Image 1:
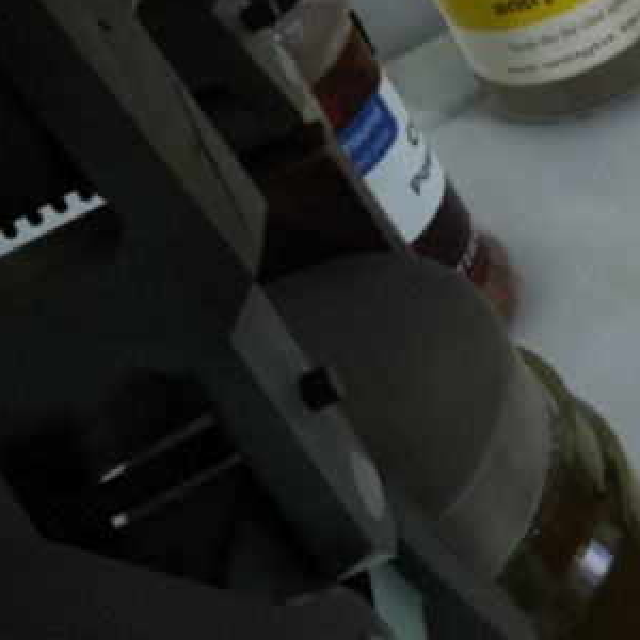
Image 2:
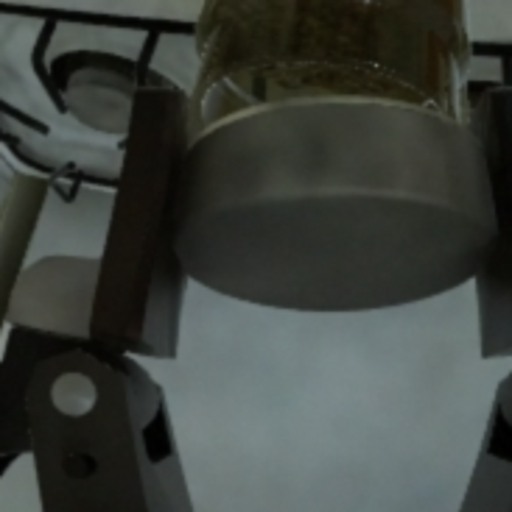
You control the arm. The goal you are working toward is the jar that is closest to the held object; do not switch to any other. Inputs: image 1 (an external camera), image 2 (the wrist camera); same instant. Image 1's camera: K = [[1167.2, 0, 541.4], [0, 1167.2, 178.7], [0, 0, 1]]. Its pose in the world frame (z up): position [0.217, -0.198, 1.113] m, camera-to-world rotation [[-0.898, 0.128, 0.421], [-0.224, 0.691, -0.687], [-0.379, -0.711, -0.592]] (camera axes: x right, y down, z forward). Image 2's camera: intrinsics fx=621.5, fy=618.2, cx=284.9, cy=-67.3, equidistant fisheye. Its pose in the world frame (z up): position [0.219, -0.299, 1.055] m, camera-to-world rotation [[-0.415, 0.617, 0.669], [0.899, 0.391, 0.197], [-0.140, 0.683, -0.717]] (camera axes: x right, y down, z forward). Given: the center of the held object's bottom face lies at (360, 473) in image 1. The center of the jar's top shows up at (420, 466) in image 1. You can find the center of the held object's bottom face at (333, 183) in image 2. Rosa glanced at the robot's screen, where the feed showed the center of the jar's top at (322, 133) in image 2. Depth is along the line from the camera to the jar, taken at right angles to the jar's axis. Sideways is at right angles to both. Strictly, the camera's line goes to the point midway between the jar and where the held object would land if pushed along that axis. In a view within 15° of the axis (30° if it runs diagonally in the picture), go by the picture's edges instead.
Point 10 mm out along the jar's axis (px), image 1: (381, 416)
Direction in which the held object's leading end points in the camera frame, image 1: [0.27, 0.69, 0.67]
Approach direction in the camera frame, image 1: [0.38, 0.71, 0.59]
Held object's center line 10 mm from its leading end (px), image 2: (333, 244)
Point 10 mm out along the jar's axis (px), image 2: (314, 196)
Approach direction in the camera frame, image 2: [0.14, -0.68, 0.72]
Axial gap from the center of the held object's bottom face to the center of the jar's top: 5.6 mm
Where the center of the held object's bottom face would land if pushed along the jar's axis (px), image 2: (337, 150)
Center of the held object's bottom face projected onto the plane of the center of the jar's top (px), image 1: (382, 500)

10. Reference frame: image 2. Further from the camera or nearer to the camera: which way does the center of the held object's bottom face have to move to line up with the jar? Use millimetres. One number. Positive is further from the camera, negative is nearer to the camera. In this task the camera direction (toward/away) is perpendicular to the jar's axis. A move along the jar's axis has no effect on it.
-5.2

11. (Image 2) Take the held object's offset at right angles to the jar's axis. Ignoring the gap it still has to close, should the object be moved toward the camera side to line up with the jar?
Yes

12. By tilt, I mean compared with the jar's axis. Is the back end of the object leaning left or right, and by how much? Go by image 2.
Right, 6°

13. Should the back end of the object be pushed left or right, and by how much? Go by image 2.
Left, 6°

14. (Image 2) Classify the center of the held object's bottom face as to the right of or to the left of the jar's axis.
Right

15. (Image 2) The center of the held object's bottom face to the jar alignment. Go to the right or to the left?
Left

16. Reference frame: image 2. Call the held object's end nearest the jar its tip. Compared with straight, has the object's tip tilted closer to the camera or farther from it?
Farther from the camera.
